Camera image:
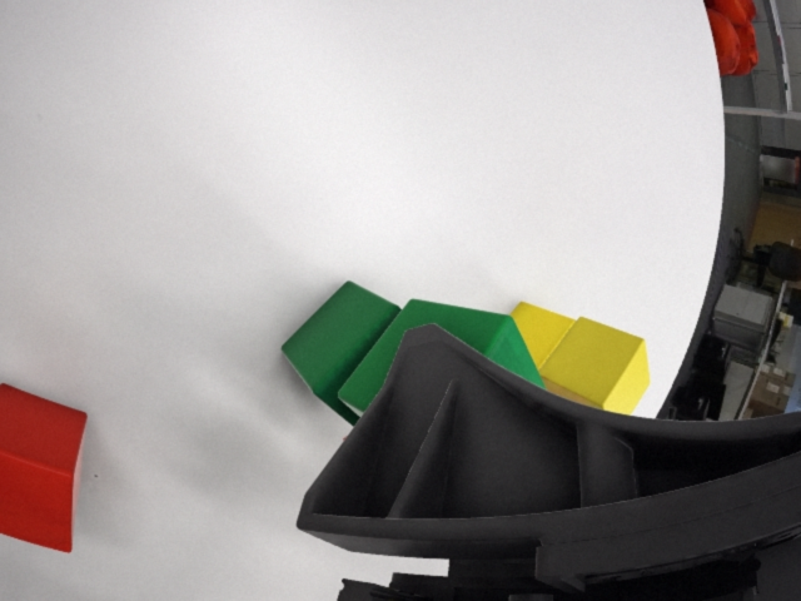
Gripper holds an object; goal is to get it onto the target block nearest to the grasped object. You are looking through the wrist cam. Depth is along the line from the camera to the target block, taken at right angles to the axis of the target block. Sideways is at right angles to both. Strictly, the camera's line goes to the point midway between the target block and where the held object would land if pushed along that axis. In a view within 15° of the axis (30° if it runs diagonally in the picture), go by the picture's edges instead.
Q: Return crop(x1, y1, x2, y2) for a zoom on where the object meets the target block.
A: crop(250, 200, 530, 480)
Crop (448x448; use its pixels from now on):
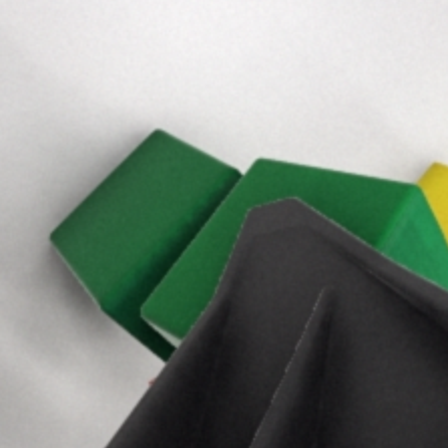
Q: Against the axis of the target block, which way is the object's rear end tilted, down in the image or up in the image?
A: Up
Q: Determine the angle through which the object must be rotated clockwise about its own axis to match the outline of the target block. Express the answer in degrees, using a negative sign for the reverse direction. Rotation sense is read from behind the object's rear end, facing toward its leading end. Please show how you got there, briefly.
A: Across its leading end, its midline runs from [193, 363] to [299, 215]
Matched to the target block, that would run from [194, 363] to [299, 215]
So it's rolled about 1° clockwise
Answer: -1
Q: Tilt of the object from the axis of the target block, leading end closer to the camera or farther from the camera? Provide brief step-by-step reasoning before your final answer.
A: If it were straight, the object would be seen about 42° from end-on
It's seen about 45° from end-on
Its rear end leans 45 - 42 = 3° farther from the camera, so its leading end points closer to the camera
Answer: Closer
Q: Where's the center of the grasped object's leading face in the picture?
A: [249, 287]
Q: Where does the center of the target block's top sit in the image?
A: [223, 293]
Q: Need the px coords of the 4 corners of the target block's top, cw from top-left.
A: [238, 168], [323, 277], [210, 398], [100, 309]
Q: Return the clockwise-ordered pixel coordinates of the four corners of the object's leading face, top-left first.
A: [255, 153], [336, 267], [242, 405], [134, 310]
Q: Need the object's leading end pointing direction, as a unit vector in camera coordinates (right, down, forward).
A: [-0.65, -0.11, 0.75]
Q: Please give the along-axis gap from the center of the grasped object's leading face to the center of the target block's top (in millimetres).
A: 6.5 mm
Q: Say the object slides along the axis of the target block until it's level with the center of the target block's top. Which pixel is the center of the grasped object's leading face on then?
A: [236, 277]
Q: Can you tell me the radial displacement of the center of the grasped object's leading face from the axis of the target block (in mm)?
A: 5.5 mm
